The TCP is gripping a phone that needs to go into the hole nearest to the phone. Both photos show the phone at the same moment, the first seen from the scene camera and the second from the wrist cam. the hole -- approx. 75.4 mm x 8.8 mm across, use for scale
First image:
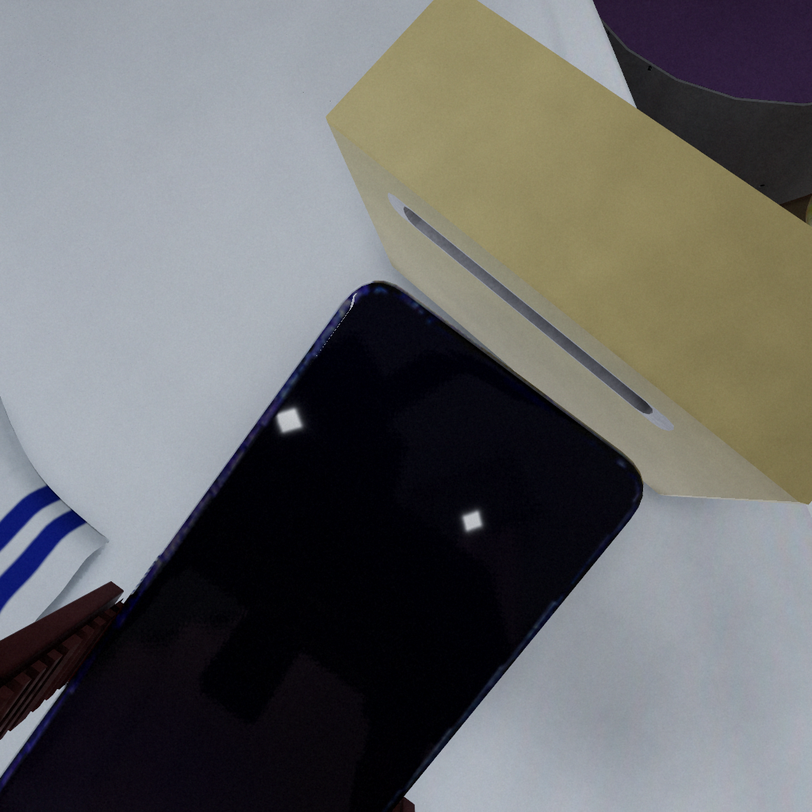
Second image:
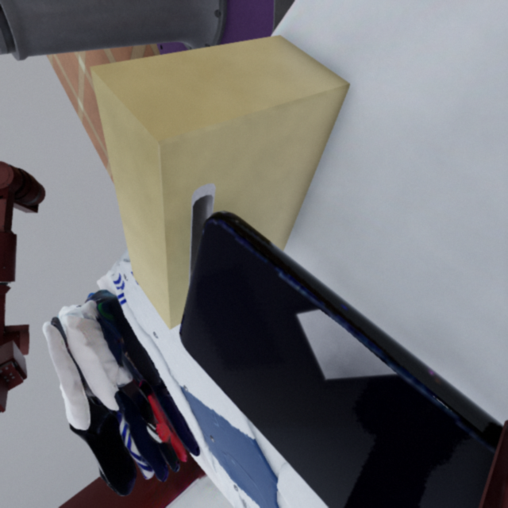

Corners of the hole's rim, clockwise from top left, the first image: x=401, y=202, x=656, y=410, x=645, y=416, x=406, y=220
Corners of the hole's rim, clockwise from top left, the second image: x=193, y=200, x=213, y=192, x=203, y=293, x=189, y=301
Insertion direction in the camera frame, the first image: [0.68, -0.73, 0.00]
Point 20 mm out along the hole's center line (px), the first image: x=461, y=368
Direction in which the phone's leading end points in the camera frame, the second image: [-0.71, -0.59, 0.38]
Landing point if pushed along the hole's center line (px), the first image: x=564, y=320
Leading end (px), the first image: x=515, y=372
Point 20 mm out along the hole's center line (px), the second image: x=225, y=289
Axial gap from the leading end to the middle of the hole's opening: 15 mm
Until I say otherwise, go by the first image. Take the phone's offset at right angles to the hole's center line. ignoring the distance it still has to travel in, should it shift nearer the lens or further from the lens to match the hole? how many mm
further from the lens, 14 mm
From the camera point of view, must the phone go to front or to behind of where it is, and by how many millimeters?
To behind, 14 mm
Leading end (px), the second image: x=194, y=280
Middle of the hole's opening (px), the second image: x=199, y=256
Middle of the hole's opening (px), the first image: x=519, y=306
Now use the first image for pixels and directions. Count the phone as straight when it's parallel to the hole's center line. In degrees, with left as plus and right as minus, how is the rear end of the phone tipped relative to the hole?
-5°
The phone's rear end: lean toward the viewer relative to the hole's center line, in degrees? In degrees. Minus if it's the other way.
-5
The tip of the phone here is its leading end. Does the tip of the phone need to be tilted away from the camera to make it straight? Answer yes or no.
yes
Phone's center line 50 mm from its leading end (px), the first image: x=372, y=559
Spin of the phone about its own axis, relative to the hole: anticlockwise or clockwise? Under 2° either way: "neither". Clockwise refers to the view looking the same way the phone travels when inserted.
Clockwise
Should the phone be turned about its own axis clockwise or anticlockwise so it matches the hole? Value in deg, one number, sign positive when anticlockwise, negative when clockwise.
13
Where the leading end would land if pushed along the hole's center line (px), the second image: x=173, y=254
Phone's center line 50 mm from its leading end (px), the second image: x=291, y=374
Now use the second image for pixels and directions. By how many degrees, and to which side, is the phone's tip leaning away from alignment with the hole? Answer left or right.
7 degrees, left
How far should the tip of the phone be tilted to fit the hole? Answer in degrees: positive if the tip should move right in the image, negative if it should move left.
+7°
